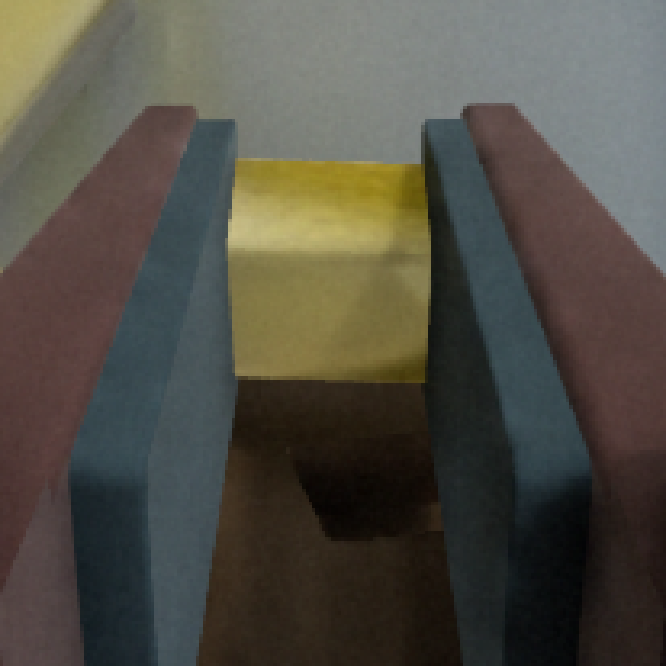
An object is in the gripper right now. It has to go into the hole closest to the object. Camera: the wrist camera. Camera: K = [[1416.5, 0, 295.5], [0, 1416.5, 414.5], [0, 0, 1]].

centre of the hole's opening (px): (436, 477)
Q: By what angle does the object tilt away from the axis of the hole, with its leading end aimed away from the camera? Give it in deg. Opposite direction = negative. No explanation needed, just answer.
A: 12
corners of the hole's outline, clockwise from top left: (282, 446), (527, 420), (601, 510), (330, 543)
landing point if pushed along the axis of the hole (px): (312, 441)
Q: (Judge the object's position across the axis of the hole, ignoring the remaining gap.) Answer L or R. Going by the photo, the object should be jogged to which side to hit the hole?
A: R
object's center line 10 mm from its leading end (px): (320, 223)
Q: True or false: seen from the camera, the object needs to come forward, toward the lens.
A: True
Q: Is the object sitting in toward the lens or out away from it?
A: out
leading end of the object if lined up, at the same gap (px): (445, 365)
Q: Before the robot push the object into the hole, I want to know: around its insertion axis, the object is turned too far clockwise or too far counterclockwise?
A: Too far clockwise
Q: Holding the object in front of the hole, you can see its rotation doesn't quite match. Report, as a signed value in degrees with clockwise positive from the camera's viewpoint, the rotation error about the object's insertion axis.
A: +15 degrees
